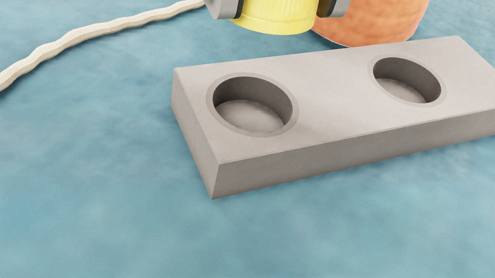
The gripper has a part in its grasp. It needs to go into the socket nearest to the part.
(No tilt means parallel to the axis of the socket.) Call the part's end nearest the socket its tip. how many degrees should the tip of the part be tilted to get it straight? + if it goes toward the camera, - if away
-9°
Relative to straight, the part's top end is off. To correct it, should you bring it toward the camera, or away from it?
toward
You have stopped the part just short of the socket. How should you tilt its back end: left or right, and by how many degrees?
Right, 4°
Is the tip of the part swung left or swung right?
It's swung right.
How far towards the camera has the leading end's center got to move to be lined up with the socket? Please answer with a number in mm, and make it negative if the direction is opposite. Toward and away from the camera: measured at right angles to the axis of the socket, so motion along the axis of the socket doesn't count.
-0.8
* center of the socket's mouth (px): (253, 102)
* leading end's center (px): (268, 14)
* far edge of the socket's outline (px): (259, 78)
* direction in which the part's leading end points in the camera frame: [-0.14, 0.80, 0.59]
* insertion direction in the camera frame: [-0.18, 0.68, 0.71]
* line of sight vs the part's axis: 68 deg
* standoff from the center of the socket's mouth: 37.8 mm
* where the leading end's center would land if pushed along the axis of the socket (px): (246, 102)
